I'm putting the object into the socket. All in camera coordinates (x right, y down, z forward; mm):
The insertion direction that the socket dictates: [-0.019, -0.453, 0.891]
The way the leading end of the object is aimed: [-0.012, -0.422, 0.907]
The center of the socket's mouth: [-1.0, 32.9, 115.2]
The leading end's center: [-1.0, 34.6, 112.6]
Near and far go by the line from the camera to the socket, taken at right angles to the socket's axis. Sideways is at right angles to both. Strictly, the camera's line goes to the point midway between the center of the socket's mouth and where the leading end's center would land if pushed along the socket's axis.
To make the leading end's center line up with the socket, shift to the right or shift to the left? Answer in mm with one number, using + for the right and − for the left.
0.1

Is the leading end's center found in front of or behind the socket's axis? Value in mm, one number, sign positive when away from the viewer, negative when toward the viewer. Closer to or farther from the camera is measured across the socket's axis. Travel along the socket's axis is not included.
0.3

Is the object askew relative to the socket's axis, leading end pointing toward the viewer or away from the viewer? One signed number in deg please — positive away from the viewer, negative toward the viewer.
2
